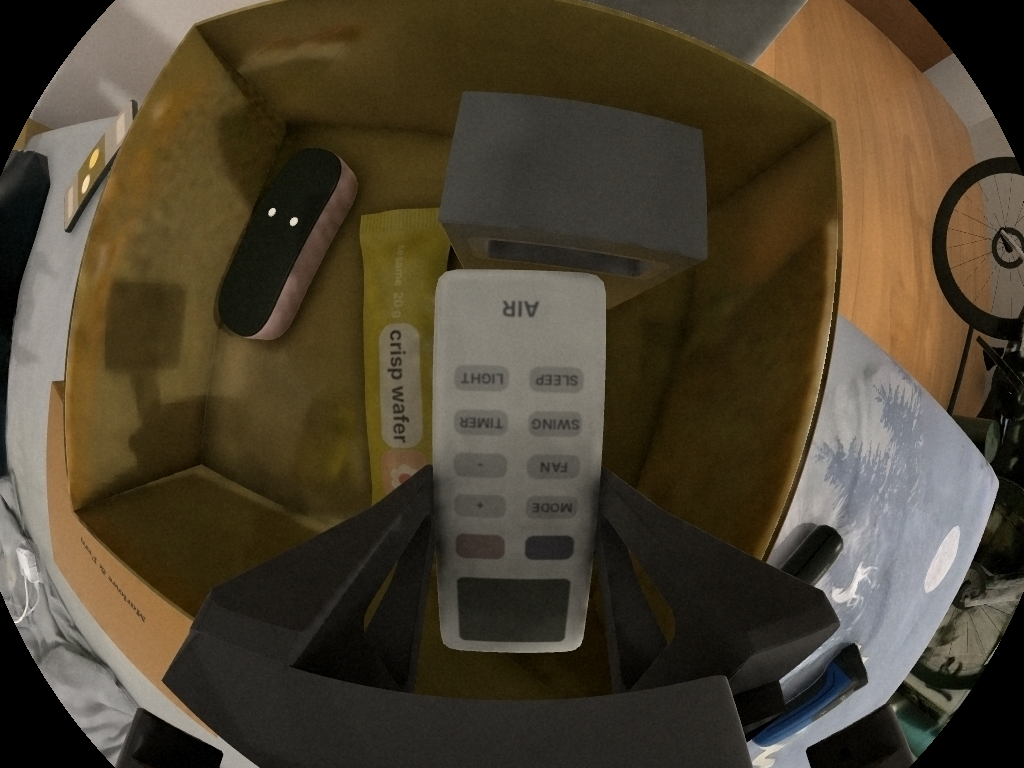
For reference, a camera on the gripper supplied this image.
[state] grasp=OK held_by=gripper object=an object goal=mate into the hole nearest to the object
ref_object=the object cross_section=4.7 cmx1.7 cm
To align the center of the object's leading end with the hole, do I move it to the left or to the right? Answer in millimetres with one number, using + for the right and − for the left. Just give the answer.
13.2
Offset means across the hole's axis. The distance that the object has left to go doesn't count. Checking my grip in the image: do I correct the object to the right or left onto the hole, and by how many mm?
Right, 13.2 mm
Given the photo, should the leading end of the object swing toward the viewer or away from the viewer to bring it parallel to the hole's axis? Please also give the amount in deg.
toward, 1°
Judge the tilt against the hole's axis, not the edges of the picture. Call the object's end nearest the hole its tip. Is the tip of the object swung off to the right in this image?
No.
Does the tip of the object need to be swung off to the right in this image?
Yes.
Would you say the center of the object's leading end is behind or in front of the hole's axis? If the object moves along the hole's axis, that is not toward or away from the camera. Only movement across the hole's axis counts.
in front
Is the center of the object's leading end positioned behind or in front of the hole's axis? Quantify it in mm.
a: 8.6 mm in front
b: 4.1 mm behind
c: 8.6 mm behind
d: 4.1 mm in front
d
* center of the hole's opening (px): (567, 258)
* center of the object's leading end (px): (521, 274)
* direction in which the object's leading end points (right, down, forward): [0.02, -1.00, -0.04]
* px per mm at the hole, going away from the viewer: 0.9
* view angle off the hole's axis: 74°
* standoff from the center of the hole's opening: 7.6 mm
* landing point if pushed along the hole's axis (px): (523, 250)
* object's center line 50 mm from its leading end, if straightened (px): (502, 446)
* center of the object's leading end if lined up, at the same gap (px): (565, 282)
